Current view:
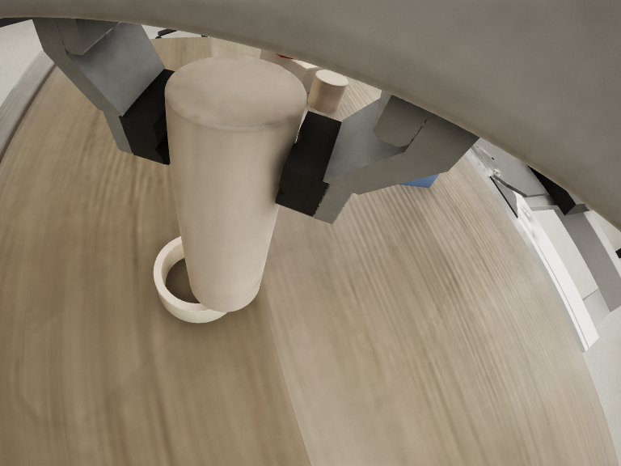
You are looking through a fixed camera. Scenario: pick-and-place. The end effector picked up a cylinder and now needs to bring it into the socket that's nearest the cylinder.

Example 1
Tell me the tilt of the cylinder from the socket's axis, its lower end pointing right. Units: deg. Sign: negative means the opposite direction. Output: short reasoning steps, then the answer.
Lower end at (225, 279)
50 mm back along its center line: (228, 202)
If it were straight, that would be at (231, 199)
The difference has a component of 2.4 px left
At about 3.43 px/mm, that's 2.4 / 3.43 = 0.7 mm
Its tail end leans asin(0.7 / 50) = 1° that way, so its lower end points right
Final answer: 1
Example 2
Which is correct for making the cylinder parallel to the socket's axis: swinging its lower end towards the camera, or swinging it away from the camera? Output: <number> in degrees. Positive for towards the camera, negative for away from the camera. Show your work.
Lower end at (225, 279)
50 mm back along its center line: (228, 202)
If it were straight, that would be at (231, 199)
The difference has a component of 3.5 px towards the camera
At about 2.61 px/mm, that's 3.5 / 2.61 = 1.3 mm
Its tail end leans asin(1.3 / 50) = 1° that way, so its lower end points away from the camera
Final answer: 1
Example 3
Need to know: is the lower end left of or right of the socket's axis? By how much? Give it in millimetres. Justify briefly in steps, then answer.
Lower end at (225, 279), socket at (197, 269)
Gap along the axis ≈ 7.0 mm
Pushed straight in, it lands at (224, 287)
Its miss has a component of 26.7 px right
Scale that way ≈ 2.24 px/mm
Offset = 26.7 / 2.24 = 11.9 mm
Final answer: right, 11.9 mm
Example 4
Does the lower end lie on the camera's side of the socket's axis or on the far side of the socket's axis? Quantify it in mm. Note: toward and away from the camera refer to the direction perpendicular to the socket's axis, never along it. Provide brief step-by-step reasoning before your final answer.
Lower end at (225, 279), socket at (197, 269)
Gap along the axis ≈ 7.0 mm
Pushed straight in, it lands at (224, 287)
Its miss has a component of 18.1 px towards the camera
Scale that way ≈ 2.01 px/mm
Offset = 18.1 / 2.01 = 9.0 mm
Final answer: camera's side, 9.0 mm
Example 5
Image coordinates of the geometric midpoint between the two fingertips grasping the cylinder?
(231, 166)
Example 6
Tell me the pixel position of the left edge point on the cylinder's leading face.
(189, 280)
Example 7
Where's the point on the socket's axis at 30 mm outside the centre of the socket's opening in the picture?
(194, 229)
